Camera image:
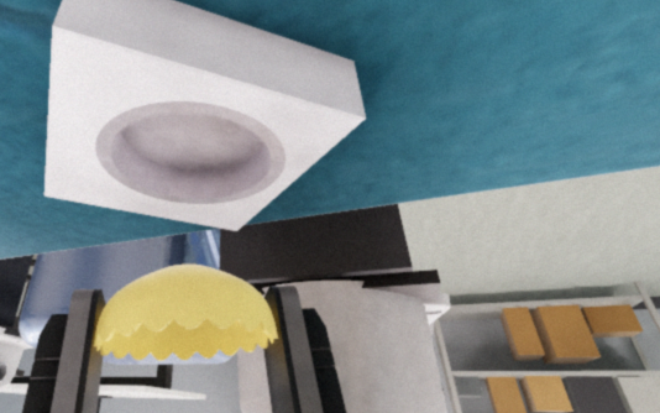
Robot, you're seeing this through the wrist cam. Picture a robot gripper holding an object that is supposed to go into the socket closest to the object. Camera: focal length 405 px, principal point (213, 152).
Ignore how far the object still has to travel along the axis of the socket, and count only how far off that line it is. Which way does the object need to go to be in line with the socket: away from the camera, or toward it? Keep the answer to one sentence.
It needs to go toward the camera.
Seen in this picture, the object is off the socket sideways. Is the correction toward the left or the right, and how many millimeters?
Toward the left, 0.8 mm
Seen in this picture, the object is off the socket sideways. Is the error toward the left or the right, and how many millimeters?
Toward the right, 0.8 mm
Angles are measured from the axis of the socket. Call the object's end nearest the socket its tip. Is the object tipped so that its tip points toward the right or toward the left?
Its tip points toward the left.
